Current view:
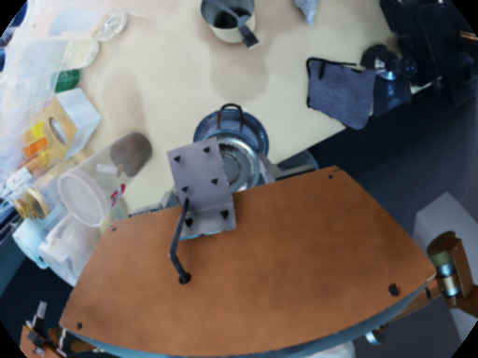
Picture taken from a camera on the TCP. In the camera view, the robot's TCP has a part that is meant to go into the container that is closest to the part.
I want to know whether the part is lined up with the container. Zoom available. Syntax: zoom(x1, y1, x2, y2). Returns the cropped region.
zoom(140, 100, 260, 220)
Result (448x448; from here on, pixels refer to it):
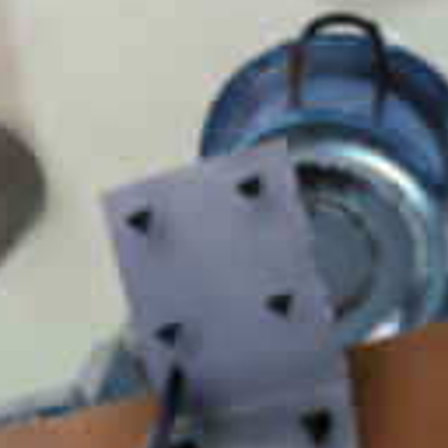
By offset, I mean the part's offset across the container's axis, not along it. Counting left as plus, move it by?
-2 mm
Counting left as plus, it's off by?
2 mm
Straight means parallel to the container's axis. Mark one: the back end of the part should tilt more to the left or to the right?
left
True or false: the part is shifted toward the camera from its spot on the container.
False
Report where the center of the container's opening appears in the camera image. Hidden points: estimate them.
[321, 234]
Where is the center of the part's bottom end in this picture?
[307, 259]
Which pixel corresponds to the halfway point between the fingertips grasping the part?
[308, 265]
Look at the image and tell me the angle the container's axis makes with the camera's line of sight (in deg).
27°
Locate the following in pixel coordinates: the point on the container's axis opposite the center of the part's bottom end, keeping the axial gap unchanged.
[318, 247]
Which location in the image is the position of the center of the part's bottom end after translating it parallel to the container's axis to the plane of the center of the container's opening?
[310, 245]
